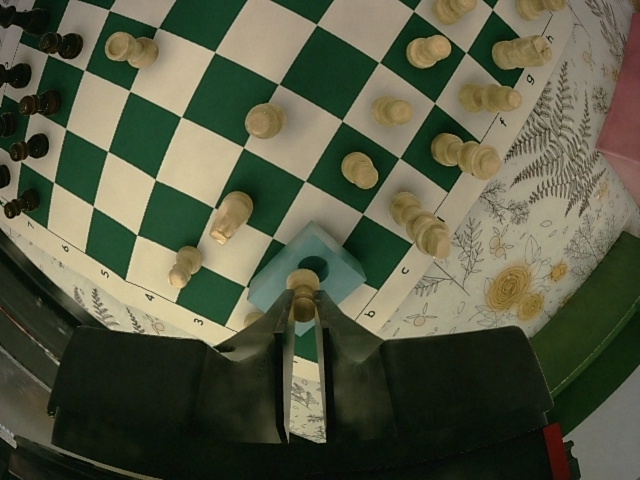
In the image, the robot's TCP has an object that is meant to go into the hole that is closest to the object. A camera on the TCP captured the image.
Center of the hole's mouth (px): [313, 270]
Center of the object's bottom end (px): [302, 282]
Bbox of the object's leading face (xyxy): [286, 268, 319, 296]
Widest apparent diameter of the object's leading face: 33 px
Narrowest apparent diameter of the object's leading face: 28 px
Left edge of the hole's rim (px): [296, 271]
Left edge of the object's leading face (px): [286, 283]
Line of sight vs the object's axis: 31 degrees
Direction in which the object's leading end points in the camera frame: [-0.06, -0.40, 0.92]
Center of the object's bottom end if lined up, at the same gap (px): [313, 277]
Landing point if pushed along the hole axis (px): [302, 275]
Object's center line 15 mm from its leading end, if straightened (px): [303, 299]
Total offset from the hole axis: 6.3 mm
